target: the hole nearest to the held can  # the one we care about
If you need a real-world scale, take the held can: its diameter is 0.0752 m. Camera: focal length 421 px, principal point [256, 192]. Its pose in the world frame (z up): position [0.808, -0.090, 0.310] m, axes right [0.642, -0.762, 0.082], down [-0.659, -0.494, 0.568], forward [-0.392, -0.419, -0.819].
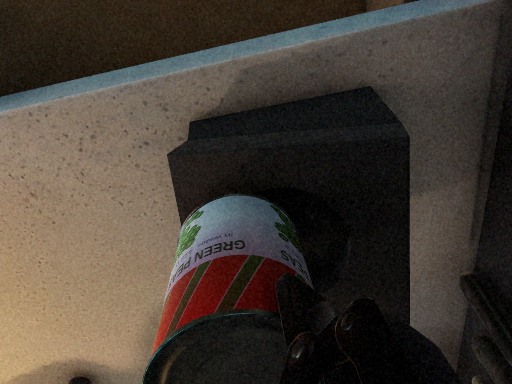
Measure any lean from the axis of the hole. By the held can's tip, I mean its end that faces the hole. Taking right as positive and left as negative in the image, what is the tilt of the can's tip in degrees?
-14°
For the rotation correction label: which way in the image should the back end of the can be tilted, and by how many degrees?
Left, 14°
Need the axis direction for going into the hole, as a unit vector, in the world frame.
[0.00, -0.36, -0.93]
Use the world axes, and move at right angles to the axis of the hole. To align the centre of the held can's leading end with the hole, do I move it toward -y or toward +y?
-y
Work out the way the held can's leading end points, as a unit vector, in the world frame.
[-0.16, -0.17, -0.97]
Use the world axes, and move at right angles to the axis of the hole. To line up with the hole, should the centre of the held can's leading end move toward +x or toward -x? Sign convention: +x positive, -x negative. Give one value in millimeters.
16.0
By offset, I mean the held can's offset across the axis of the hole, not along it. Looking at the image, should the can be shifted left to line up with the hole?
No
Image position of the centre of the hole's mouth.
[285, 246]
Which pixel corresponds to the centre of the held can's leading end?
[238, 248]
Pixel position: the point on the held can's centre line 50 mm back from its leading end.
[240, 296]
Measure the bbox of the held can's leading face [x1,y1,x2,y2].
[177, 192, 299, 298]
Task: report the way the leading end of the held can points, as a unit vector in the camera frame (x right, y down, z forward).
[-0.05, -0.37, 0.93]
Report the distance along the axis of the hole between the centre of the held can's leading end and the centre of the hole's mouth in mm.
12.9 mm
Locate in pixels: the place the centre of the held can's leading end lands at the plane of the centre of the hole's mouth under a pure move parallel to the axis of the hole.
[243, 238]
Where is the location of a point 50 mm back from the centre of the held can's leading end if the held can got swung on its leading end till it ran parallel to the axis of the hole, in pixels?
[215, 294]
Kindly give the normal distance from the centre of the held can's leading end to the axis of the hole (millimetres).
27.7 mm
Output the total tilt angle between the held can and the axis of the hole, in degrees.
14°
